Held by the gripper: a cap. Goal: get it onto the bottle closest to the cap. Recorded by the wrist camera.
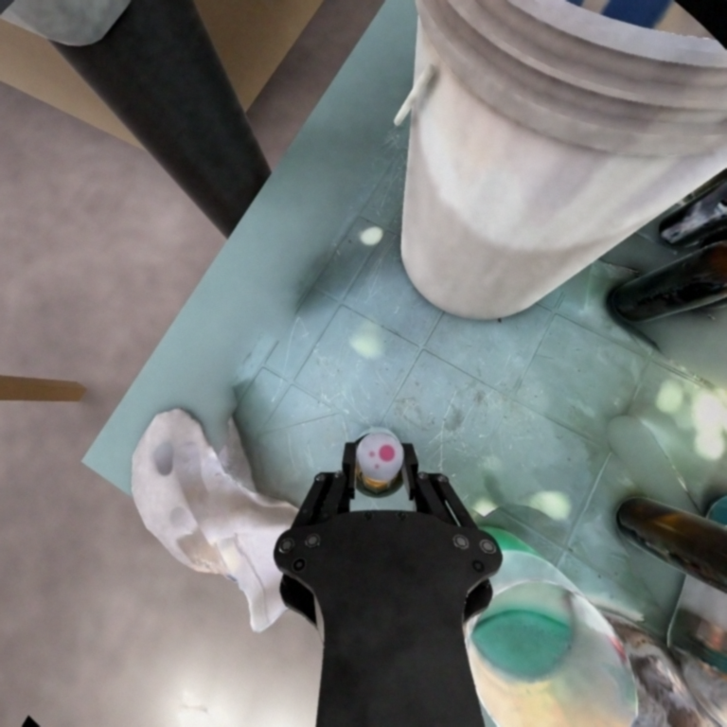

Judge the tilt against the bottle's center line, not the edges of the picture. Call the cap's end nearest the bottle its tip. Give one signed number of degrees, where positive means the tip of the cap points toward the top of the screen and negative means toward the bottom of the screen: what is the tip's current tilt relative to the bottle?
-6.4
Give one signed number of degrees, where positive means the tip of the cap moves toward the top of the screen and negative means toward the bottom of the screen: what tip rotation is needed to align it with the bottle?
6.4
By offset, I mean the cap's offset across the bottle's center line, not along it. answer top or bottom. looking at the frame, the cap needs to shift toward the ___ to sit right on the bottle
bottom
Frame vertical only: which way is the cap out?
Toward the top
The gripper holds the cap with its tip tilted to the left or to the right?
The tip is tilted to the left.
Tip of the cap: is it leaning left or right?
Left.
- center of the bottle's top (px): (377, 476)
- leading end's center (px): (378, 454)
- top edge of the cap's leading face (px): (378, 432)
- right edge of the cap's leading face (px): (400, 455)
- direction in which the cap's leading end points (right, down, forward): [-0.01, 0.27, 0.96]
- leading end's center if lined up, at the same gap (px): (377, 478)
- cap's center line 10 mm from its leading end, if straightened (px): (378, 457)
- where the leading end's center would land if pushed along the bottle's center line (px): (378, 453)
